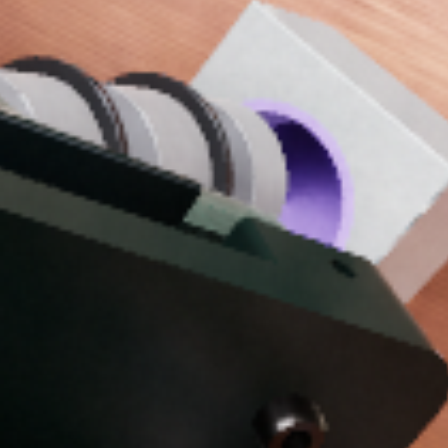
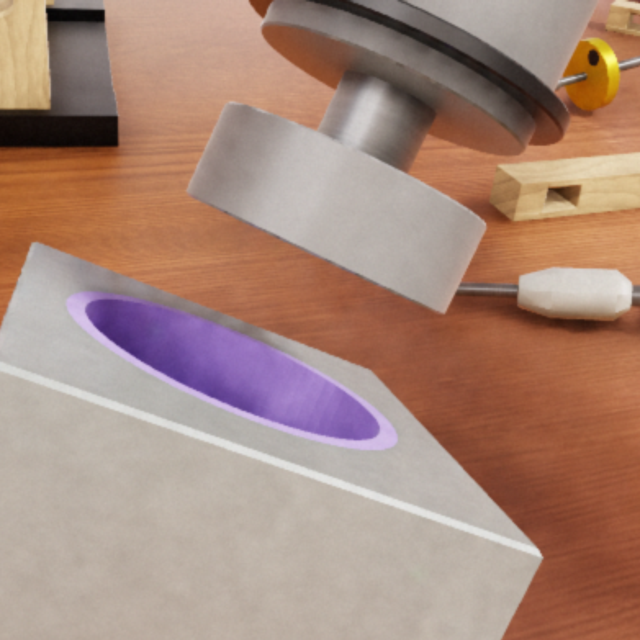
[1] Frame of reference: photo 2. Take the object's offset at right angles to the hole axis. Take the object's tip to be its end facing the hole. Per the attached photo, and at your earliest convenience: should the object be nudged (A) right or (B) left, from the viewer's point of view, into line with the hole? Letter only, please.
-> B

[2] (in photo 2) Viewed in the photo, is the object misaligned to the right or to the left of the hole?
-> Right

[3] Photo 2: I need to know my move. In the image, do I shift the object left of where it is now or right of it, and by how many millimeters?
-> Left of it, 3.8 mm

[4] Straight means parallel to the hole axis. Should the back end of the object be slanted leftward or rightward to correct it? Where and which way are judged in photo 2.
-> It should be slanted leftward.

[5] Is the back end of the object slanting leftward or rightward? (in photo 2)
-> It slants rightward.

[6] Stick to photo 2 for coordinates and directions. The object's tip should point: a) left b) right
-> b

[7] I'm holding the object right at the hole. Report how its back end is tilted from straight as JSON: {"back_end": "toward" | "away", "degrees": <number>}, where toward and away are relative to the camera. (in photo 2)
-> {"back_end": "away", "degrees": 4}

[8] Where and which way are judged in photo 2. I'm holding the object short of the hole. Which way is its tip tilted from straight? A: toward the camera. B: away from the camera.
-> A

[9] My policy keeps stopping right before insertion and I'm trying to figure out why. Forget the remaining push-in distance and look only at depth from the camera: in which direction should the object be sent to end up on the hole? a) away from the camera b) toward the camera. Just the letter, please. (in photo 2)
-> a

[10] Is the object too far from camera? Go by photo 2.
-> No

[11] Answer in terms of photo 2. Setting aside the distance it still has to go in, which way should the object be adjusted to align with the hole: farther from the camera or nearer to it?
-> Farther
